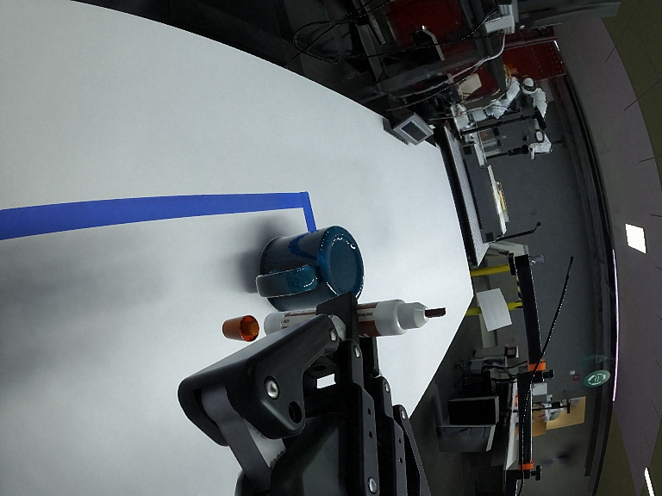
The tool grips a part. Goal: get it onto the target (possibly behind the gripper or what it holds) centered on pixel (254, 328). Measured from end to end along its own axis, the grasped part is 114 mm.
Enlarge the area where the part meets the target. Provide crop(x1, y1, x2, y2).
crop(220, 280, 320, 380)
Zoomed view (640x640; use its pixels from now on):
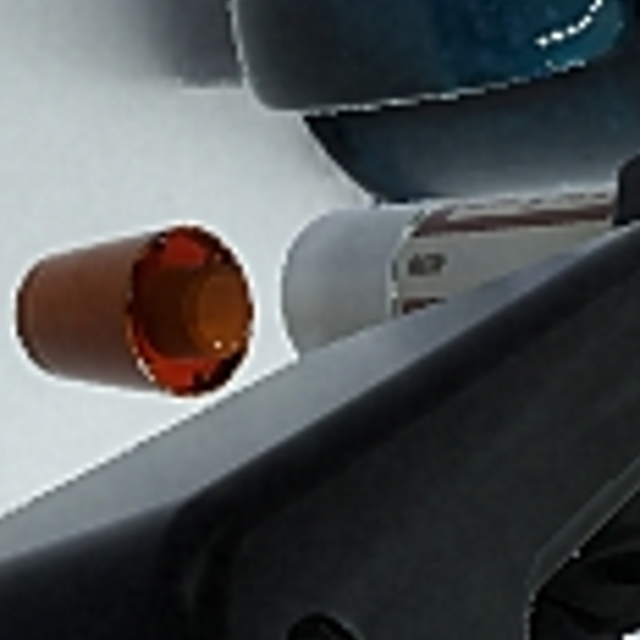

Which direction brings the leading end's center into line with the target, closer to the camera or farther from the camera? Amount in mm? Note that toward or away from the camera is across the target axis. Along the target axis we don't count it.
0.4 mm farther

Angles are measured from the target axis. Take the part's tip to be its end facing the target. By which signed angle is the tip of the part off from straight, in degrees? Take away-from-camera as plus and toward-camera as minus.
+5°

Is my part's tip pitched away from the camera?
Yes.

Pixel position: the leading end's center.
(347, 298)

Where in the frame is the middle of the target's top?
(225, 310)

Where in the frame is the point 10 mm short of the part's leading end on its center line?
(414, 294)

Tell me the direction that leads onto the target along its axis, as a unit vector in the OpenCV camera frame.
[-0.82, 0.19, 0.53]

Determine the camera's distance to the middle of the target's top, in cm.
23.1 cm

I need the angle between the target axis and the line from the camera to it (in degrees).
43

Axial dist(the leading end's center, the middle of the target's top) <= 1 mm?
No

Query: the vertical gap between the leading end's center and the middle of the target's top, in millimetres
18.7

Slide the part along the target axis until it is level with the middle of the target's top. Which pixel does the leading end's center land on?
(222, 304)
